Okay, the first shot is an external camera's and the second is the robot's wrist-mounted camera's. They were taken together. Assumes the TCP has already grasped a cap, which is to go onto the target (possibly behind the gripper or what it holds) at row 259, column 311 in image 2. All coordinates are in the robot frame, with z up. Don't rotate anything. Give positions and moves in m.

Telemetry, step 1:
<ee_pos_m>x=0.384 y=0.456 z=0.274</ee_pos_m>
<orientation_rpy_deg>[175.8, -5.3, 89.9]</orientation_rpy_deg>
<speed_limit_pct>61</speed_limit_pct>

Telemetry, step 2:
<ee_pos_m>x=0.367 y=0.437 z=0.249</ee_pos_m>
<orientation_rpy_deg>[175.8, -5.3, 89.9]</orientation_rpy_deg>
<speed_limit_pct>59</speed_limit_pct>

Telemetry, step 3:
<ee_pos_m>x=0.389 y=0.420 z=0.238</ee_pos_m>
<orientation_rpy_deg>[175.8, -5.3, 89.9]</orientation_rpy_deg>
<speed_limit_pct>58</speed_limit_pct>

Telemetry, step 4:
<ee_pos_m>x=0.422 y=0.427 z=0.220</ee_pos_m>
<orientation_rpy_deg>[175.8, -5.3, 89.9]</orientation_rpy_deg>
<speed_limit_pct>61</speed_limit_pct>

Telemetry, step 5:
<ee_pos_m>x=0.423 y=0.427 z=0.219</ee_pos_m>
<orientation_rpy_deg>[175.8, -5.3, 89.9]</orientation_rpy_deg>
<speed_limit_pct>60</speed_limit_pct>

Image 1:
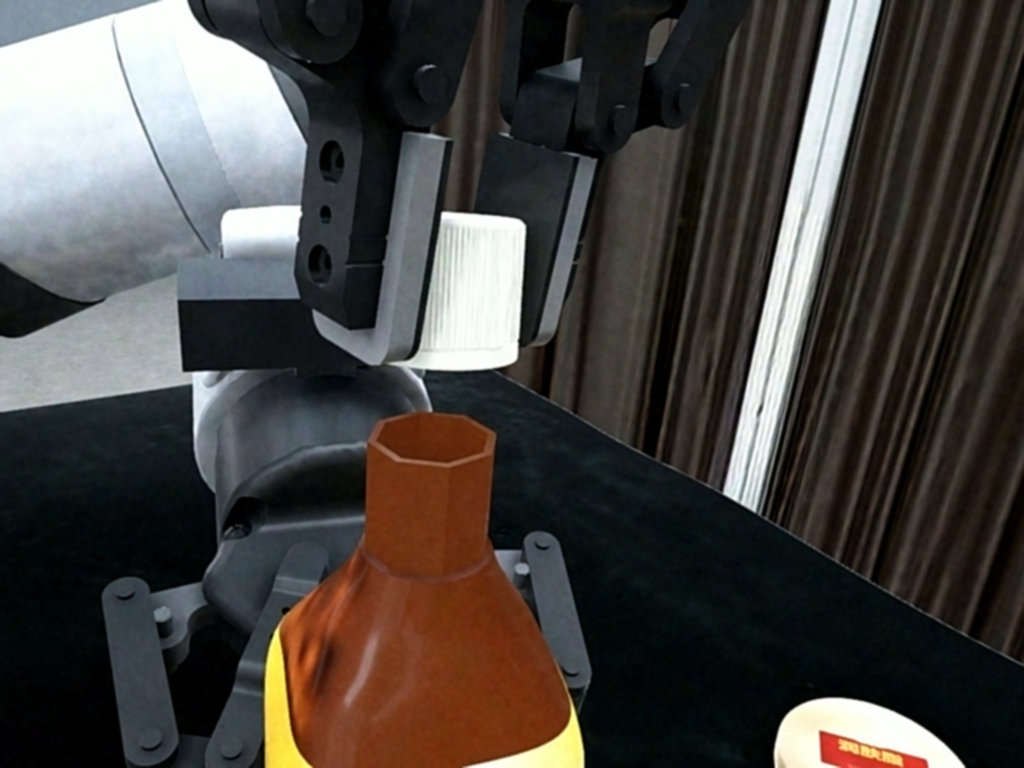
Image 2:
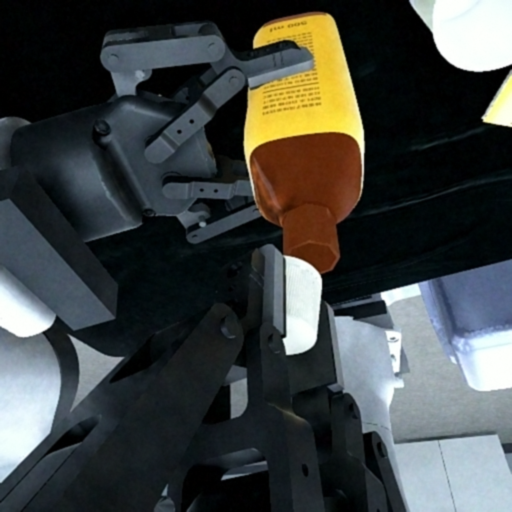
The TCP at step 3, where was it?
x=0.389 y=0.420 z=0.238
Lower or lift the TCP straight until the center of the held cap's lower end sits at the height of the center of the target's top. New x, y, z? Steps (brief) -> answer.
Now at x=0.423 y=0.427 z=0.219
Move by x=0.000 y=0.000 z=-0.012
x: 0.423 + 0.000 = 0.423
y: 0.427 + 0.000 = 0.427
z: 0.219 - 0.012 = 0.207
=> x=0.423 y=0.427 z=0.207
